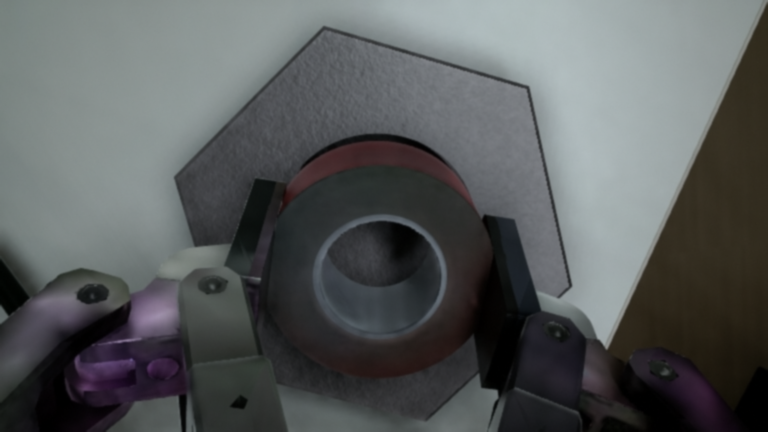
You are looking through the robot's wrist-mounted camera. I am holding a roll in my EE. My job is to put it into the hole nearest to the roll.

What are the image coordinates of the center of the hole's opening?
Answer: (377, 233)
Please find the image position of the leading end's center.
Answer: (376, 239)
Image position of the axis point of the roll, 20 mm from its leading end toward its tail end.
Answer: (378, 271)
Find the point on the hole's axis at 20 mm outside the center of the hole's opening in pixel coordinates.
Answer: (378, 247)
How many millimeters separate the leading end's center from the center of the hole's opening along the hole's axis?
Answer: Can't tell exactly from nearly end-on: probably 0 to 19 mm. A look from the side would help.
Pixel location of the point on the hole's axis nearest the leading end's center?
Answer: (377, 239)
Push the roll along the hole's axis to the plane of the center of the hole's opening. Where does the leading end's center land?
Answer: (375, 232)
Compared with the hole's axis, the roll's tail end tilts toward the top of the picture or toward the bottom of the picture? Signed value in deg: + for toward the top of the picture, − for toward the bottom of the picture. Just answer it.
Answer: -11
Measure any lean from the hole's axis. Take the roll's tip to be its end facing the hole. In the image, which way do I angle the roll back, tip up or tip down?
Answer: Tip down
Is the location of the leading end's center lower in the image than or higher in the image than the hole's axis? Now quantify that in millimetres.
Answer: 0 mm
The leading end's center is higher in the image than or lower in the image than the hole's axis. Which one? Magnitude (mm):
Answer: 0 mm
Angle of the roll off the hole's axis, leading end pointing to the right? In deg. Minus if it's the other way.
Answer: 0
